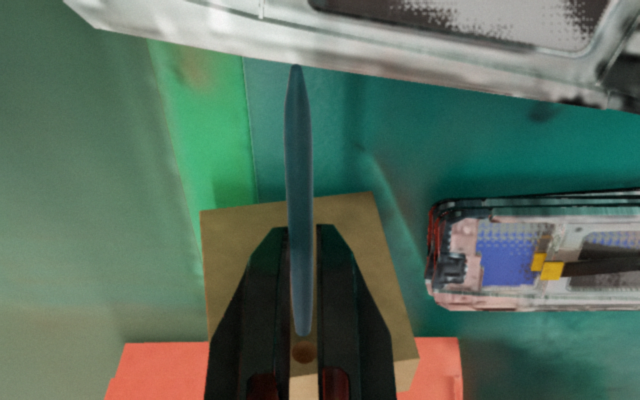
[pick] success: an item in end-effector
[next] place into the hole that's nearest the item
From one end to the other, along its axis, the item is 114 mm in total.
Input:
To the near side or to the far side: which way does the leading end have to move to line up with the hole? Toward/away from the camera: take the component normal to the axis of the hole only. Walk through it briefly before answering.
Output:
Leading end at (303, 331), hole at (304, 352)
Gap along the axis ≈ 2.7 mm
Pushed straight in, it lands at (302, 334)
Its miss has a component of 17.4 px to the far side
Scale that way ≈ 2.71 px/mm
Offset = 17.4 / 2.71 = 6.4 mm
Answer: Near side
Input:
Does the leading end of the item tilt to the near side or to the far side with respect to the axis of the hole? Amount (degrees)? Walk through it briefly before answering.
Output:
If it were straight, the item would be seen about 27° from end-on
It's seen about 28° from end-on
Its back end leans 28 - 27 = 1° to the far side, so its leading end points to the near side
Answer: Near side, 1 degree
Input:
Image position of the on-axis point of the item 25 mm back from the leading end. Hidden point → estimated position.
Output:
(302, 292)
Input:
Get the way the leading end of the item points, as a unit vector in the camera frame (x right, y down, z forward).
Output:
[-0.01, 0.63, 0.77]
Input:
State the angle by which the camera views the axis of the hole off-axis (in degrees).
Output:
25 degrees
